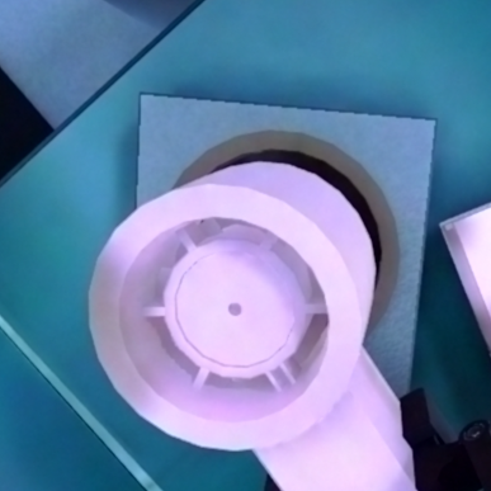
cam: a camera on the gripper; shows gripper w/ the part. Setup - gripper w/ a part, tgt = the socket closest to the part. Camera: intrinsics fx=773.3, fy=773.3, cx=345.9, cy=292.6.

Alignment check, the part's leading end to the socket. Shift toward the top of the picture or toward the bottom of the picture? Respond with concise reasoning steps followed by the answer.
Leading end at (267, 271), socket at (276, 255)
Gap along the axis ≈ 26.2 mm
Pushed straight in, it lands at (278, 259)
Its miss has a component of 3.4 px toward the bottom of the picture
Scale that way ≈ 3.2 px/mm
Offset = 3.4 / 3.2 = 1.1 mm
=> Up

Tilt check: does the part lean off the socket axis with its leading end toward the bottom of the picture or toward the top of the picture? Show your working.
Leading end at (267, 271)
30 mm back along its center line: (242, 300)
If it were straight, that would be at (251, 288)
The difference has a component of 12.6 px toward the bottom of the picture
At about 4.11 px/mm, that's 12.6 / 4.11 = 3.1 mm
Its tail end leans asin(3.1 / 30) = 6° that way, so its leading end points toward the top of the picture
=> Up

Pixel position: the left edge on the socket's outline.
(172, 255)

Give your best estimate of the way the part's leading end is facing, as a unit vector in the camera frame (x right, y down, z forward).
[0.11, -0.27, 0.96]

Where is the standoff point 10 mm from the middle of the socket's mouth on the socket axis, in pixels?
(272, 259)

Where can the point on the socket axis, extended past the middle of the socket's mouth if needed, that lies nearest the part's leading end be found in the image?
(265, 267)
